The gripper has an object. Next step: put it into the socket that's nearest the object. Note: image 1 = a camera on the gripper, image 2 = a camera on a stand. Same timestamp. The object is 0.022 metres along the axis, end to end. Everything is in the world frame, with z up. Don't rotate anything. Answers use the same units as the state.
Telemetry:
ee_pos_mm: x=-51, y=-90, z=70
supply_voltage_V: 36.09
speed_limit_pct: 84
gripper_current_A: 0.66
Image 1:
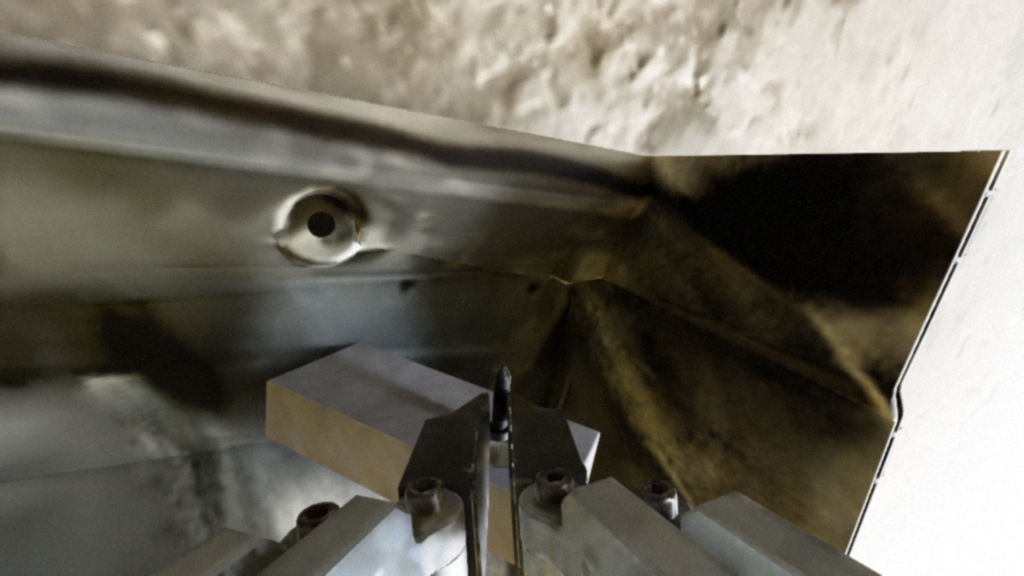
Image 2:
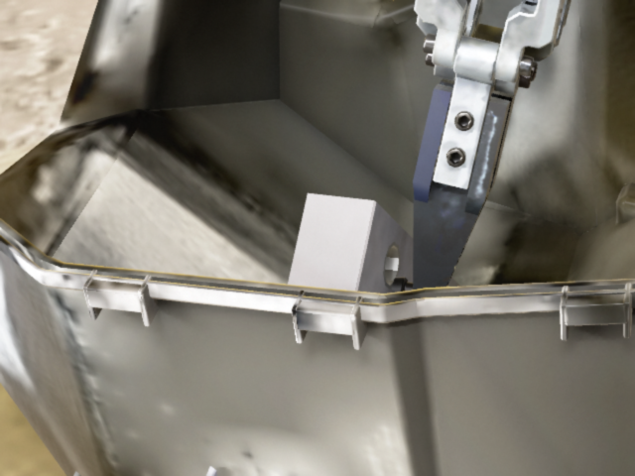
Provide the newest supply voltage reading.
36.09 V
